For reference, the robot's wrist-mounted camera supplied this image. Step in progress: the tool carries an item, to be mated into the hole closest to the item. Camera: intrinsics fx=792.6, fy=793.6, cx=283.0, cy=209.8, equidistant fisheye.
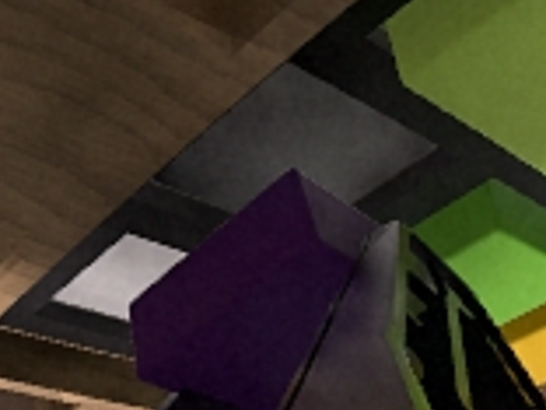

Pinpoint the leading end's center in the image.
(284, 280)

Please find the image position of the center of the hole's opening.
(296, 177)

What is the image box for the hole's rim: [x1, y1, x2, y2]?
[129, 60, 461, 260]

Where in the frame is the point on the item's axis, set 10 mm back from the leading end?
(303, 348)

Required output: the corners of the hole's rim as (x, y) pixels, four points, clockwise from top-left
(129, 198), (286, 60), (461, 158), (303, 260)

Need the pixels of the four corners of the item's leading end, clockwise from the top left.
(125, 302), (291, 162), (434, 258), (280, 367)

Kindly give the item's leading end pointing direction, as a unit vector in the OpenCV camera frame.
[-0.21, -0.71, 0.68]

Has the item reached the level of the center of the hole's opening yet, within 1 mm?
no

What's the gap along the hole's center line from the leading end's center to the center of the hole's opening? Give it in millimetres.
12.0 mm

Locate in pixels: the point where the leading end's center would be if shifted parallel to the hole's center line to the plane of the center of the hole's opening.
(275, 198)

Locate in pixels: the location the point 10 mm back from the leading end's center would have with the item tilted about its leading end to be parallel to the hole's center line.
(293, 357)

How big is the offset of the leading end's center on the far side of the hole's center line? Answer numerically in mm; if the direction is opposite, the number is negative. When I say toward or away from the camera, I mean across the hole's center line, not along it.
3.9

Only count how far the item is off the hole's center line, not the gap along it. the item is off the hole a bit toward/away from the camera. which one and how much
away, 3.9 mm

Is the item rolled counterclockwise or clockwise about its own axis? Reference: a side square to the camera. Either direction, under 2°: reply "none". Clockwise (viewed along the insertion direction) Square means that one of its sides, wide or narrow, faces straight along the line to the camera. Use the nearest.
counterclockwise

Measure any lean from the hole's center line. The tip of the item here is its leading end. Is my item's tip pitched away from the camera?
Yes.

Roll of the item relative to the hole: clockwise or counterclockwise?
clockwise

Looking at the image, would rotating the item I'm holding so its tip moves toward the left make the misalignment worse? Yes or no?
Yes

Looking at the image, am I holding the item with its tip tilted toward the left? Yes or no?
Yes
